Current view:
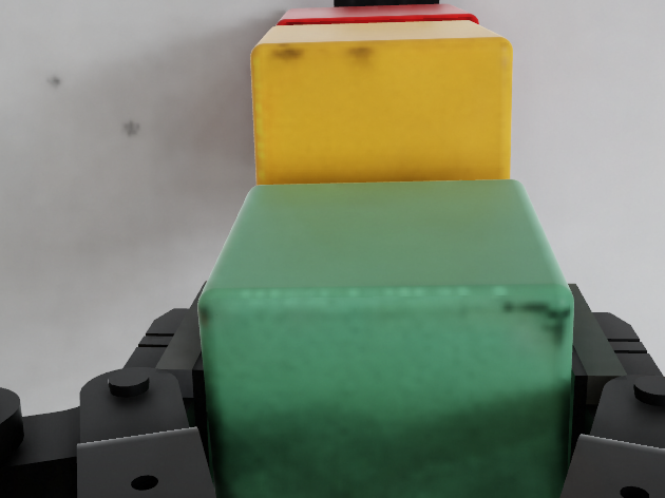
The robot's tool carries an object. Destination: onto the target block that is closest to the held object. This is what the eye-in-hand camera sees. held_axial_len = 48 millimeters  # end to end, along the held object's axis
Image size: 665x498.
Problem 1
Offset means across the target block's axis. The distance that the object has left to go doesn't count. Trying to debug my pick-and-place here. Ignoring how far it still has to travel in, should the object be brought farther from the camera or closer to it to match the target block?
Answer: Closer
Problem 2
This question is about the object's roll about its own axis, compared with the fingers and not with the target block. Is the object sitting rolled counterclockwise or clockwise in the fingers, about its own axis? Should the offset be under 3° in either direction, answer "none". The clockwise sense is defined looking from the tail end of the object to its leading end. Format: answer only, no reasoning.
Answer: none
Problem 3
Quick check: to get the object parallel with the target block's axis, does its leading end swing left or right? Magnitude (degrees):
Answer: 4° left
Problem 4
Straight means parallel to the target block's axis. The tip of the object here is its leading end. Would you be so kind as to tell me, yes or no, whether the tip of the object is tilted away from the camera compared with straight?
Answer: No
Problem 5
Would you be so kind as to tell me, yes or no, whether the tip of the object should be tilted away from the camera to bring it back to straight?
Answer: Yes
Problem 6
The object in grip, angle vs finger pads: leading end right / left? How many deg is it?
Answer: 0°
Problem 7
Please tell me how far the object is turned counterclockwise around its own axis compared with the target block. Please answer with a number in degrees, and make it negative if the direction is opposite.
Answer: 1
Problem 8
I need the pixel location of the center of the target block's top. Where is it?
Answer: (383, 171)
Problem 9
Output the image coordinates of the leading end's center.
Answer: (387, 304)
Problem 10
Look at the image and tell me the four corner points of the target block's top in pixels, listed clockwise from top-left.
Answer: (250, 46), (513, 39), (508, 289), (262, 294)
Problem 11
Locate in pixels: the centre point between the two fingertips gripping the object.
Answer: (388, 346)
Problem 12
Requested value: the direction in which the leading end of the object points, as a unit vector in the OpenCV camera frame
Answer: [0.07, -0.31, 0.95]
